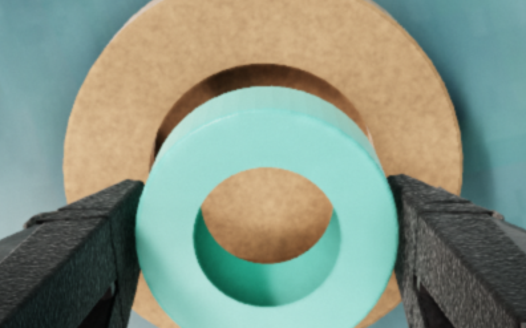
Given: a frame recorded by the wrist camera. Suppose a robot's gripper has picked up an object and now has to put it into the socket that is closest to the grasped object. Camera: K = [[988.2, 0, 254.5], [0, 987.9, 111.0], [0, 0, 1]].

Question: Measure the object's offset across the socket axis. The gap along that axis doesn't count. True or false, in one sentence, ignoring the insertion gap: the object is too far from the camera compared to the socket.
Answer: False, it is not too far from the camera.
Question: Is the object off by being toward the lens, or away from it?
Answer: Toward the lens, 2.3 mm.
